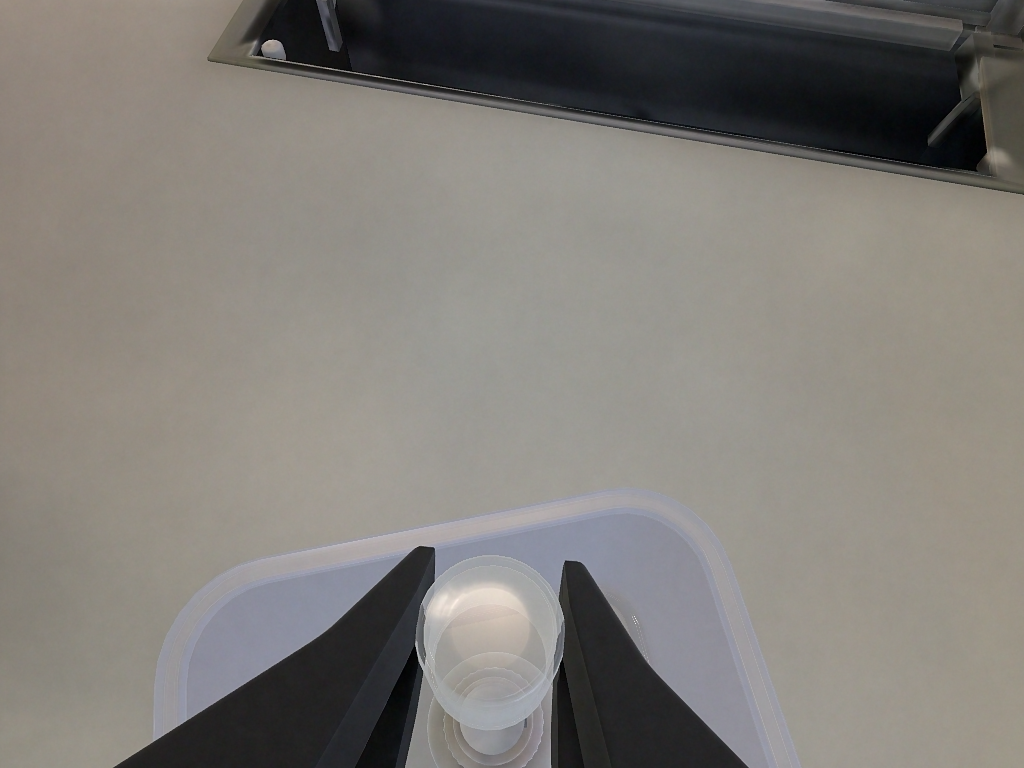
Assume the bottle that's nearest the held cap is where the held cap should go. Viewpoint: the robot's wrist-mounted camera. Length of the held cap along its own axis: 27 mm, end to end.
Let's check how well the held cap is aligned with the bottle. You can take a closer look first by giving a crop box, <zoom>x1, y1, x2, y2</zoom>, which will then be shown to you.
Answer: <zoom>370, 518, 620, 768</zoom>
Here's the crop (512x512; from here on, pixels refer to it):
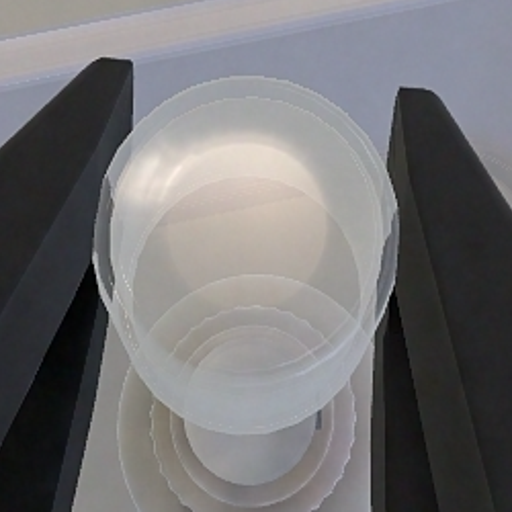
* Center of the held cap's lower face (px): (246,293)
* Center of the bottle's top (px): (249,409)
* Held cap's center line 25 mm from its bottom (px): (246,229)
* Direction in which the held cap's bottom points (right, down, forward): [-0.03, 0.52, 0.85]
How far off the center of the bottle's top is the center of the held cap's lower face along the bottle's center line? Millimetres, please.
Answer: Unclear when looking along the axis: probably 25 to 42 mm. A side view would help.
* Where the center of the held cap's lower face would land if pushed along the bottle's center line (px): (251,324)
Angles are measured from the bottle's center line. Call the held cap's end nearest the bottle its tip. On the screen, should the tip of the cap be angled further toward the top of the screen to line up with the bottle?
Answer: Yes
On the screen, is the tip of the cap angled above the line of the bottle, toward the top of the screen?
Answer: No
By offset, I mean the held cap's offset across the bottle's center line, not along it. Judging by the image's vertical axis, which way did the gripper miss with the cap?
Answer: Up
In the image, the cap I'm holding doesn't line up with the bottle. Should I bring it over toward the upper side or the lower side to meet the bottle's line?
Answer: lower
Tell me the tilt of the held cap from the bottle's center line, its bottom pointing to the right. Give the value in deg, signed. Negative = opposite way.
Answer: -1.1
